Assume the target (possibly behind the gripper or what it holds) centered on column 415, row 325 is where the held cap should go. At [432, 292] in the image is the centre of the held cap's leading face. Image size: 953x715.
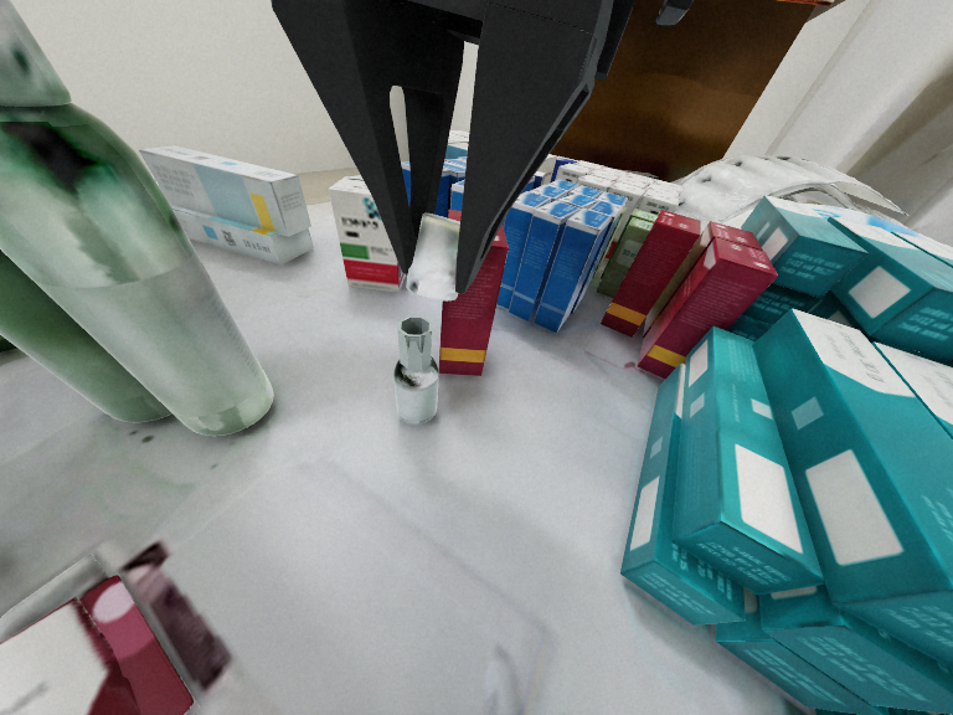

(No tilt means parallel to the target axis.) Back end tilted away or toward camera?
away

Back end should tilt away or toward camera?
toward

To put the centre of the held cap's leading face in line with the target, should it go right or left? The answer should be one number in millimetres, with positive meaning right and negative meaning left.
-8

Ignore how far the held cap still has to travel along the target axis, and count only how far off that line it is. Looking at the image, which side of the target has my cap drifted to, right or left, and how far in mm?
Right, 8 mm

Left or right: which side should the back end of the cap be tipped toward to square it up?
Left

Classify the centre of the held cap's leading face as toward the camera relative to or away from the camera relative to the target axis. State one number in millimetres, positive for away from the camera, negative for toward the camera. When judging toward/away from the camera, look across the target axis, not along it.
-4

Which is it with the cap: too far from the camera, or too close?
Too close to the camera, 4 mm.
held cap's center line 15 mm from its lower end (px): [439, 257]
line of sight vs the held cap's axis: 72.8 degrees
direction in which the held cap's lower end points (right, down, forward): [-0.27, 0.85, 0.46]
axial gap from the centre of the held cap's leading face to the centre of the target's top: 22 mm
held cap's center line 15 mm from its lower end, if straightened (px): [432, 259]
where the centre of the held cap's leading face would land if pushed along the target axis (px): [431, 331]
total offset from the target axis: 9 mm
